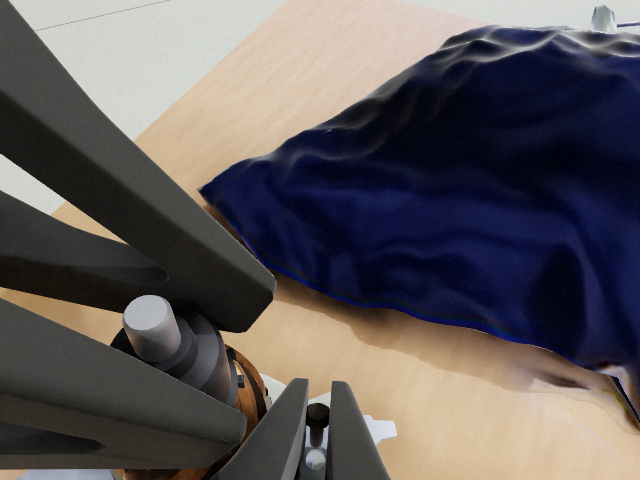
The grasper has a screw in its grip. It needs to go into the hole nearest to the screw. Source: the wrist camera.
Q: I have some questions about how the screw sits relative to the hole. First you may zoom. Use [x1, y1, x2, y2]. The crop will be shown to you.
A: [260, 370, 370, 480]
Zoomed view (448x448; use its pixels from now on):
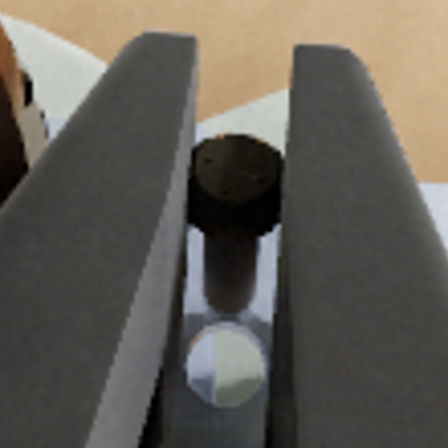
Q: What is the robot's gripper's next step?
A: Swing the screw's back end 16° towards the camera, pivoting on its lower end. Move the screw 1.9 mm towards the camera. Then guide it straight in.
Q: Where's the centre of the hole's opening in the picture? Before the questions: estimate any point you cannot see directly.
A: [225, 363]
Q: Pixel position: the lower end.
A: [228, 295]
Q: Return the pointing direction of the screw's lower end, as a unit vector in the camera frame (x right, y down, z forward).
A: [-0.04, 0.83, 0.56]
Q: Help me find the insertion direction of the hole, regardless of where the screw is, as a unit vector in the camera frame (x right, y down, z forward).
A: [-0.03, 0.65, 0.76]
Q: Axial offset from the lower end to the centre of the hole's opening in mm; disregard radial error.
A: 4.6 mm
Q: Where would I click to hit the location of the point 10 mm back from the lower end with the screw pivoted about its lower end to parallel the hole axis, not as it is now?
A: [234, 219]
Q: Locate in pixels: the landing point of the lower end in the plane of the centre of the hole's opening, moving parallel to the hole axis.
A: [226, 326]
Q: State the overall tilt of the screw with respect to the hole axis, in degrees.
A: 16°
